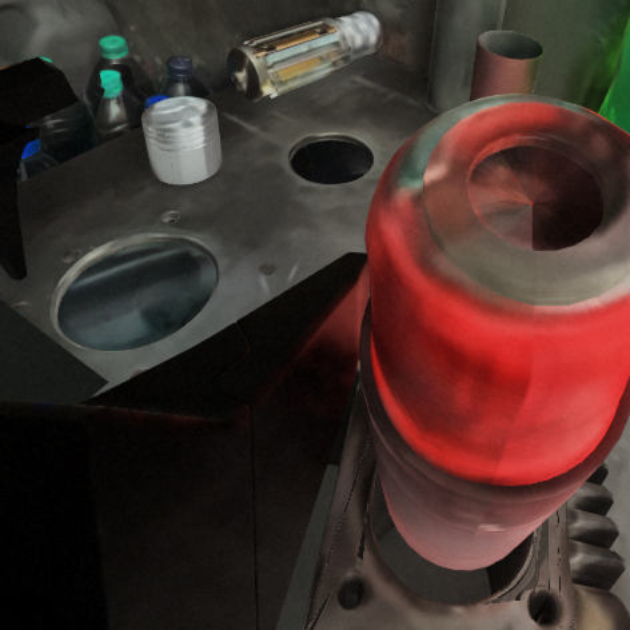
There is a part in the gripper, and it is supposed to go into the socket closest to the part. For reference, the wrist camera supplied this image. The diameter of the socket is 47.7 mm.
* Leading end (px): [461, 470]
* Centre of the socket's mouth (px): [452, 501]
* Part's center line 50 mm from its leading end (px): [475, 419]
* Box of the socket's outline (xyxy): [371, 420, 531, 603]
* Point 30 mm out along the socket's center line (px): [467, 449]
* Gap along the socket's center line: 8.9 mm
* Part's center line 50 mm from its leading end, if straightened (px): [489, 369]
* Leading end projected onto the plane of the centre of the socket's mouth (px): [457, 484]

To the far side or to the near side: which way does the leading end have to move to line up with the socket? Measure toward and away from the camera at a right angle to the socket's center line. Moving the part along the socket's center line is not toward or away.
Near side

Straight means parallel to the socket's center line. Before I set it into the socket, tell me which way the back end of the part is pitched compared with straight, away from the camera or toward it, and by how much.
Toward the camera by 14°

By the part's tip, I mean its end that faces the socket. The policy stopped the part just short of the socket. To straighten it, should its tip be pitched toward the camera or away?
Its tip should be pitched toward the camera.
